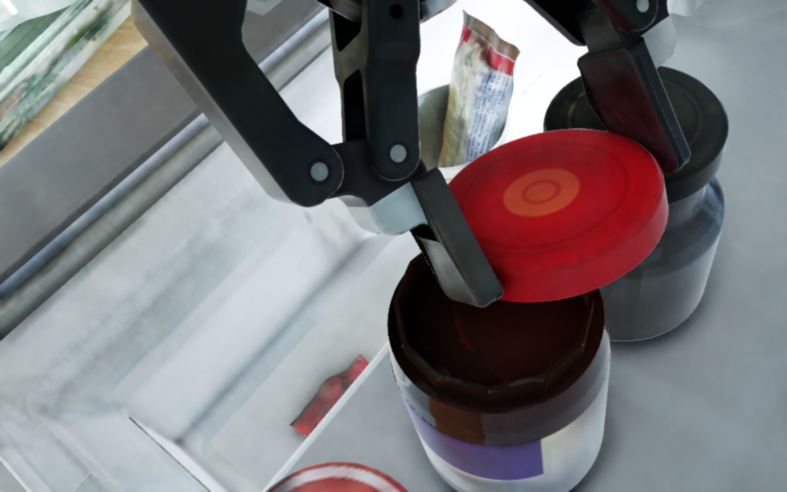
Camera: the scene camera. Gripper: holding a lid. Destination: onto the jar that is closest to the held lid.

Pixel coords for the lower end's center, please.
(548, 222)

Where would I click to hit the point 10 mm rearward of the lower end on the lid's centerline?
(541, 194)

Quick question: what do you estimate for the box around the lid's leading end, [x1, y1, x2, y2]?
[440, 155, 668, 303]

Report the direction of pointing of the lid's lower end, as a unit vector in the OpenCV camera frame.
[0.33, 0.74, 0.59]

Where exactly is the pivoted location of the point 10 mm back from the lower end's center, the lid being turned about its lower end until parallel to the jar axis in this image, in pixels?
(548, 199)

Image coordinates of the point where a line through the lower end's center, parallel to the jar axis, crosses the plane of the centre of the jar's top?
(549, 248)

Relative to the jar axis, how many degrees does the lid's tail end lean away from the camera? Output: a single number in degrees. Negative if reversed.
13

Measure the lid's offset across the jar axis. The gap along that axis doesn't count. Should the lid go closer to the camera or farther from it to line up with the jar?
Closer

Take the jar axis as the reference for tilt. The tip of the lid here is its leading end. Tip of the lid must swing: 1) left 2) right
1

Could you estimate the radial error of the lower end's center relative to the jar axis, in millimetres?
24.8
